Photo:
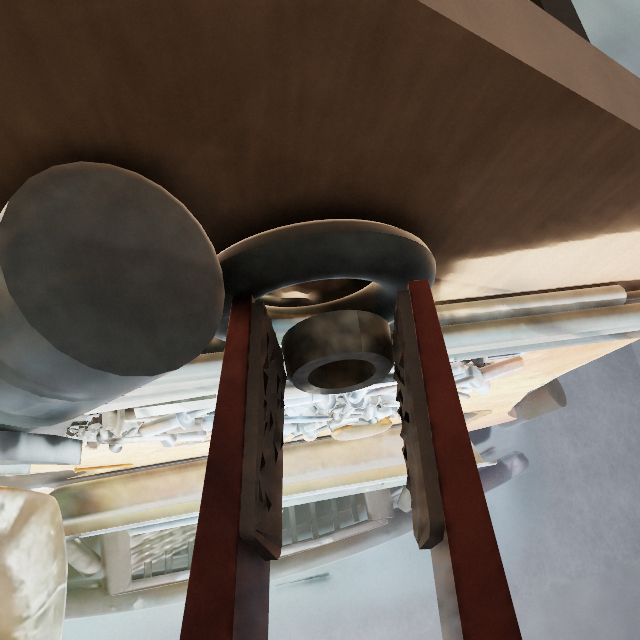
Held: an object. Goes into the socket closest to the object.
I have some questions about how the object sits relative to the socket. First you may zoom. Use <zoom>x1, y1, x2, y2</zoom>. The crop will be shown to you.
<zoom>140, 130, 520, 510</zoom>
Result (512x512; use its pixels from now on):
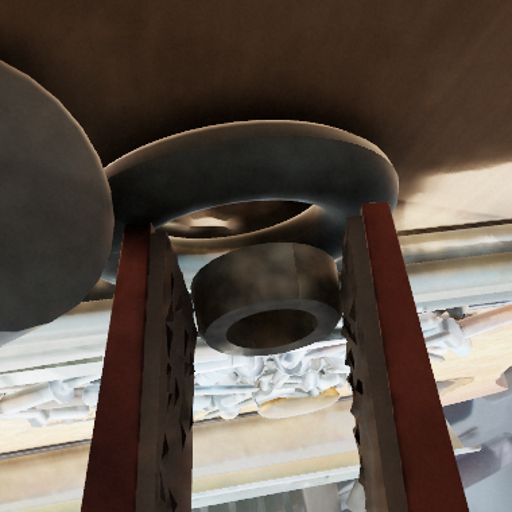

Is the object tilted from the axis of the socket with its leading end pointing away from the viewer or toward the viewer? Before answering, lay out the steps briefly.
If it were straight, the object would be seen about 73° from end-on
It's seen about 62° from end-on
Its tail end leans 73 - 62 = 11° toward the viewer, so its leading end points away from the viewer
Answer: Away

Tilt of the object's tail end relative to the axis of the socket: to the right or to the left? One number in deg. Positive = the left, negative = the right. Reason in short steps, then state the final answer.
Leading end at (263, 281)
10 mm back along its center line: (273, 340)
If it were straight, that would be at (274, 343)
The difference has a component of 0.7 px to the left
At about 6.68 px/mm, that's 0.7 / 6.68 = 0.1 mm
Its tail end leans asin(0.1 / 10) = 1° that way, so its leading end points to the right
Answer: 1

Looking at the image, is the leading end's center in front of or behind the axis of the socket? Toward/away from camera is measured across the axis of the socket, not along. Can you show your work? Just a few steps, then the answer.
Leading end at (263, 281), socket at (238, 249)
Gap along the axis ≈ 5.1 mm
Pushed straight in, it lands at (258, 250)
Its miss has a component of 4.8 px away from the viewer
Scale that way ≈ 2.14 px/mm
Offset = 4.8 / 2.14 = 2.2 mm
Answer: Behind

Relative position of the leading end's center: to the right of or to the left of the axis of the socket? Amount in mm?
3.0 mm right

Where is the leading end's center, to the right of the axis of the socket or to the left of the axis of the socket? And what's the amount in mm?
3.0 mm right

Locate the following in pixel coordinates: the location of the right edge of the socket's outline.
(344, 231)

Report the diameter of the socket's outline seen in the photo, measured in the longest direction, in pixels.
214

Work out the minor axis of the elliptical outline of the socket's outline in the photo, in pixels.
74
